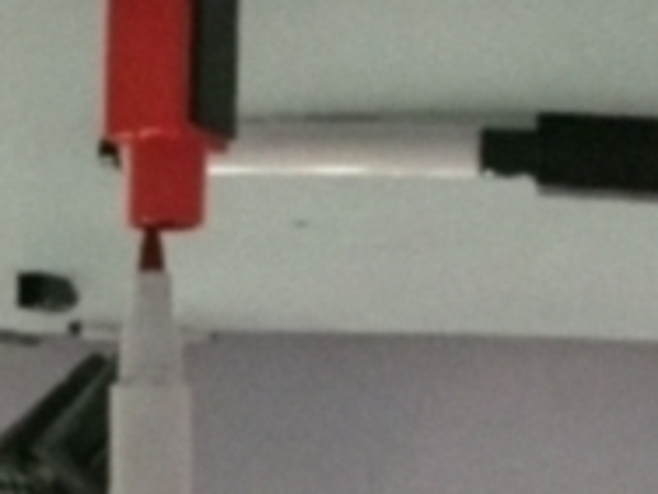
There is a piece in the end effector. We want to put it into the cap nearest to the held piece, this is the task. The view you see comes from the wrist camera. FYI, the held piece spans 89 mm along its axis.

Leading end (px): (151, 229)
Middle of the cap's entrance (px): (165, 226)
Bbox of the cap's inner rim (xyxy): [134, 221, 197, 231]
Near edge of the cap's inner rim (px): (166, 221)
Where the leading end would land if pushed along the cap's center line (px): (151, 222)

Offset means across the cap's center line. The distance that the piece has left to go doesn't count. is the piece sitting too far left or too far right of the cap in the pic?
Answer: too far left

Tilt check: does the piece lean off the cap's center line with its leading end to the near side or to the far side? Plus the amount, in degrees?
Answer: 0°

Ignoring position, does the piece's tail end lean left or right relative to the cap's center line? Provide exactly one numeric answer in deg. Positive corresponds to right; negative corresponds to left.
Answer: 1

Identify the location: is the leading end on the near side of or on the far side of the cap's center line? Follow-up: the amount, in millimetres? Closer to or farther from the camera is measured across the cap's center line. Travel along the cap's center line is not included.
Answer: Unclear from this view: probably between 8 mm to the near side and 3 mm to the far side. A closer look or another angle would help.
